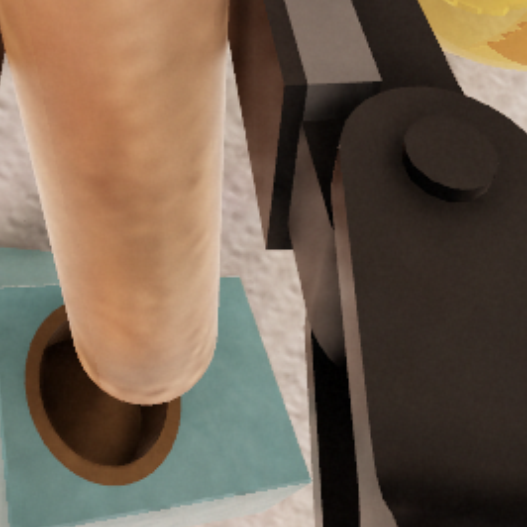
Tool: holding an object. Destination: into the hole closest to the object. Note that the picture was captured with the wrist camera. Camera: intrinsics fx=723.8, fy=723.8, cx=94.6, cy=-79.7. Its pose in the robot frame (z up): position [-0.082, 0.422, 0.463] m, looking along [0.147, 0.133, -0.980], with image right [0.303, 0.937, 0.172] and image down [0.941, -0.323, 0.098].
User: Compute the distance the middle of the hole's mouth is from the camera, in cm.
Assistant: 16.7 cm
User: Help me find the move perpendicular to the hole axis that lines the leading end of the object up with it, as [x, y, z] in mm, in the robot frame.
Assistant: [1.0, -0.9, 2.2]
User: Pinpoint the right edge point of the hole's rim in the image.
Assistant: (167, 393)
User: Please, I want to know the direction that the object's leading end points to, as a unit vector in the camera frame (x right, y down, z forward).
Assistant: [0.09, 0.79, 0.60]
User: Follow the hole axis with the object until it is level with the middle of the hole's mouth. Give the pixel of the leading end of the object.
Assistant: (105, 369)
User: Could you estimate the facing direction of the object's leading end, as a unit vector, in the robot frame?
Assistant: [0.86, -0.10, -0.50]
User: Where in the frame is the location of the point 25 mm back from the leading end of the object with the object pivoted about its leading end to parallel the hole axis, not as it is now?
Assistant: (204, 257)
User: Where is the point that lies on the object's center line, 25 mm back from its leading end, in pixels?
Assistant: (137, 254)
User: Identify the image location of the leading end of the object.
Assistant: (144, 325)
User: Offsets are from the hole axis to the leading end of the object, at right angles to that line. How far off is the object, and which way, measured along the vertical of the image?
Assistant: 2.6 mm toward the top
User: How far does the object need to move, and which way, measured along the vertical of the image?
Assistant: 2.6 mm toward the bottom
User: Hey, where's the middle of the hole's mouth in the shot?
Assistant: (104, 383)
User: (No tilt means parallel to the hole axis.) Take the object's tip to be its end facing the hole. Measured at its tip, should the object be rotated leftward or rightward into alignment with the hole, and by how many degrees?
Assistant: Leftward, 26°
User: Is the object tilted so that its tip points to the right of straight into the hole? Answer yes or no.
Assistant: yes
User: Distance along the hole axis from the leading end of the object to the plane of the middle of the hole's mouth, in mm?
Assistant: 19.7 mm
